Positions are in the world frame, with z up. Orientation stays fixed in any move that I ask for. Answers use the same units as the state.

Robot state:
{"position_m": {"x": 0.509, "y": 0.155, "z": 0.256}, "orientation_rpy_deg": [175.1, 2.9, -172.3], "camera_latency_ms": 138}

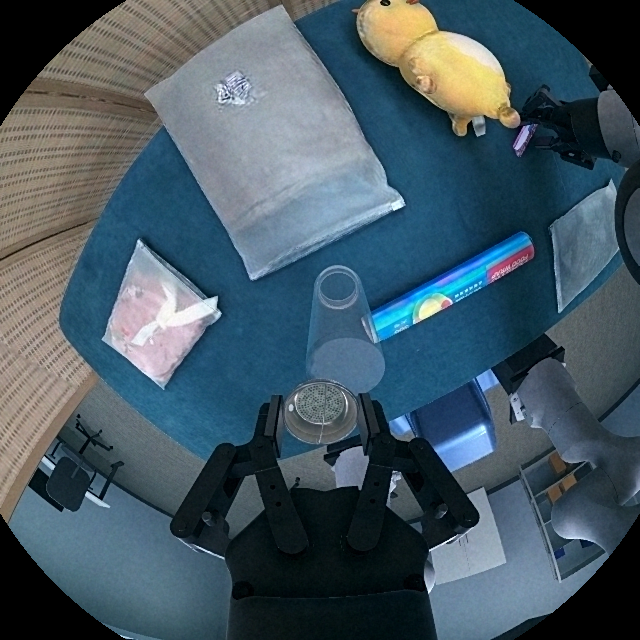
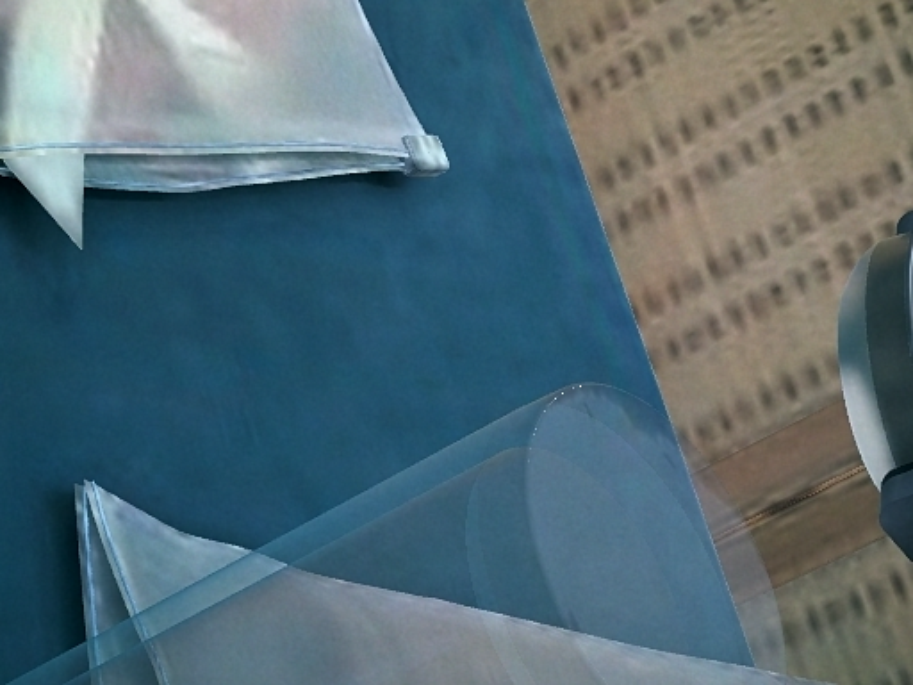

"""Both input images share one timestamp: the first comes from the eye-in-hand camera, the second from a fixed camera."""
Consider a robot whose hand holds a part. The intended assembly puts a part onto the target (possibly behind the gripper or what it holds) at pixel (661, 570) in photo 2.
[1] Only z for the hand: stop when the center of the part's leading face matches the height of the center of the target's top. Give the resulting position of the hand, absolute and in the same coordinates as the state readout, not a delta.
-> {"x": 0.509, "y": 0.155, "z": 0.217}
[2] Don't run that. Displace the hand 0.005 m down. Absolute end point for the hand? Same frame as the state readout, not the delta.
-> {"x": 0.509, "y": 0.155, "z": 0.251}
